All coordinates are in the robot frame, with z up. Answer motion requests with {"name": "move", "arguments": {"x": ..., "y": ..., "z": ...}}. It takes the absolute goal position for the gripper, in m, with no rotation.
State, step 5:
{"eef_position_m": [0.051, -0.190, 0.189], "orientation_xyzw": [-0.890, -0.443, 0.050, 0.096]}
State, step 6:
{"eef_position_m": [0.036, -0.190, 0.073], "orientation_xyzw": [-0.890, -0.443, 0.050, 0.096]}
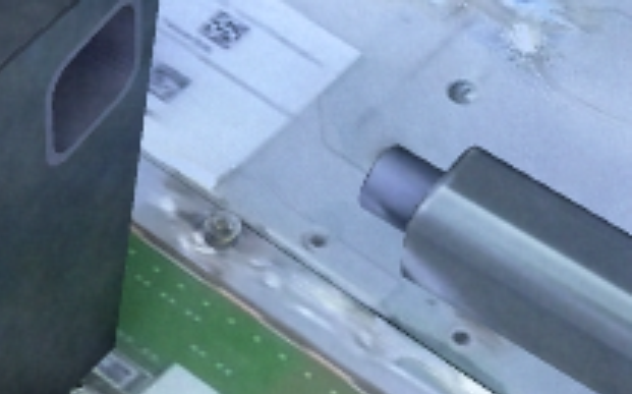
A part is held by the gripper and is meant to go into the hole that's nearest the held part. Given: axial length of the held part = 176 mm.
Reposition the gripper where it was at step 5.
{"name": "move", "arguments": {"x": 0.051, "y": -0.190, "z": 0.189}}
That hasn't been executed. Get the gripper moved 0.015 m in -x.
{"name": "move", "arguments": {"x": 0.021, "y": -0.190, "z": 0.073}}
